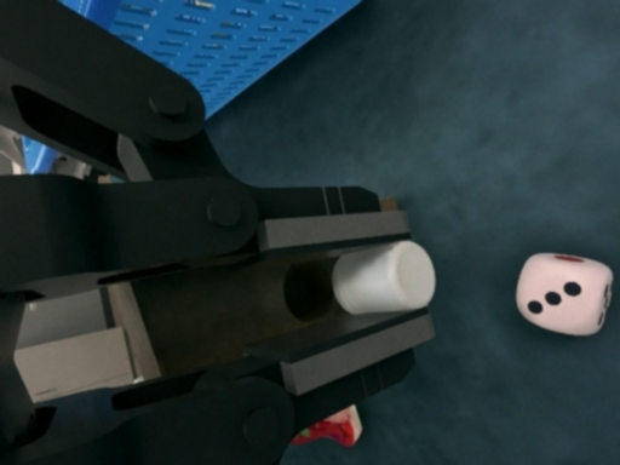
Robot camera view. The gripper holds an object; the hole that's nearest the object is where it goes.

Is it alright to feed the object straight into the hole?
Not yet. Swing the object's tail end 5° away from the viewer, pivoting on its leading end. Shift the object 3.5 mm toward the viewer. Then slide it straight in.
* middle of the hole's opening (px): [309, 289]
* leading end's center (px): [356, 282]
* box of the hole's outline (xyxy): [283, 258, 332, 322]
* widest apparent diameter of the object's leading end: 64 px
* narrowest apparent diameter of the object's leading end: 47 px
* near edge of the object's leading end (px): [332, 285]
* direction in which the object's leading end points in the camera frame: [-0.57, 0.21, 0.79]
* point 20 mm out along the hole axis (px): [363, 284]
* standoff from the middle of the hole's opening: 14.8 mm
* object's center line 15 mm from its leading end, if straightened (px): [406, 277]
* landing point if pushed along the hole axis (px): [318, 286]
